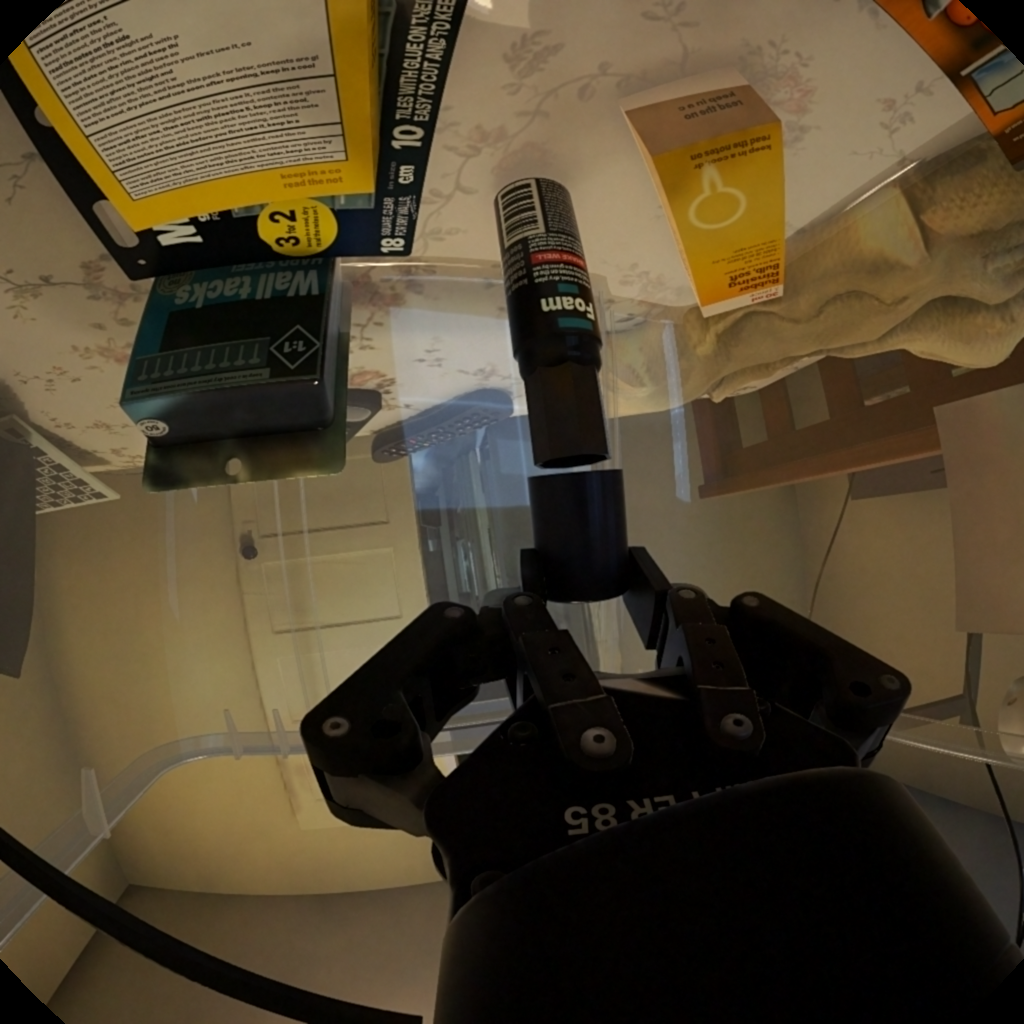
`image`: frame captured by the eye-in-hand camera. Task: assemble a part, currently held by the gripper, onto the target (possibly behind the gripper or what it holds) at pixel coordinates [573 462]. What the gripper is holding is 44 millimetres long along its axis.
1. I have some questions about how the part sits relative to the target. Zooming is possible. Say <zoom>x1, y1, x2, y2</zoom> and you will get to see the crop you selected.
<zoom>510, 420, 710, 620</zoom>
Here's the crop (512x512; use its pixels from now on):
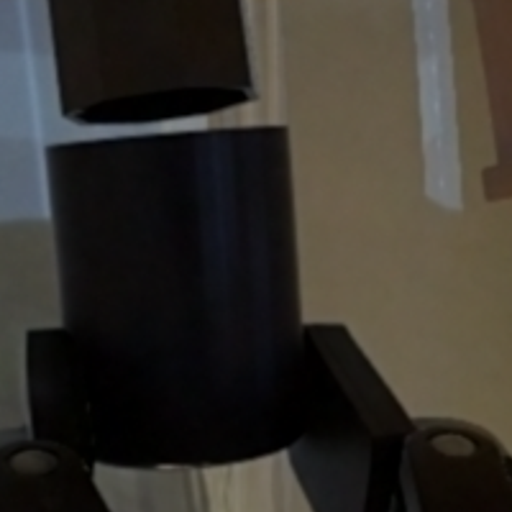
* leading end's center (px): (166, 135)
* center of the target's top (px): (162, 107)
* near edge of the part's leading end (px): (165, 132)
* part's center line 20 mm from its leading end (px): (178, 277)
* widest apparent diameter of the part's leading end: 246 px
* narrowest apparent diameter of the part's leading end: 6 px
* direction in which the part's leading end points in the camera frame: [-0.09, -1.00, -0.05]
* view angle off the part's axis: 89°
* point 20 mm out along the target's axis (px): (180, 248)
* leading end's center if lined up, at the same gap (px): (166, 136)
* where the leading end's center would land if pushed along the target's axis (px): (162, 106)
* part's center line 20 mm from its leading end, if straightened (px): (183, 277)

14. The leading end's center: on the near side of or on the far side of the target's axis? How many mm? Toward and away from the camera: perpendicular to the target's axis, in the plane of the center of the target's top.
Can't tell exactly from this view: probably between 7 mm to the near side and 3 mm to the far side. A closer look or another angle would help.

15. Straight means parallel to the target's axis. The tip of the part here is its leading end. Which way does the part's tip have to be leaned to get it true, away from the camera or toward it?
Away
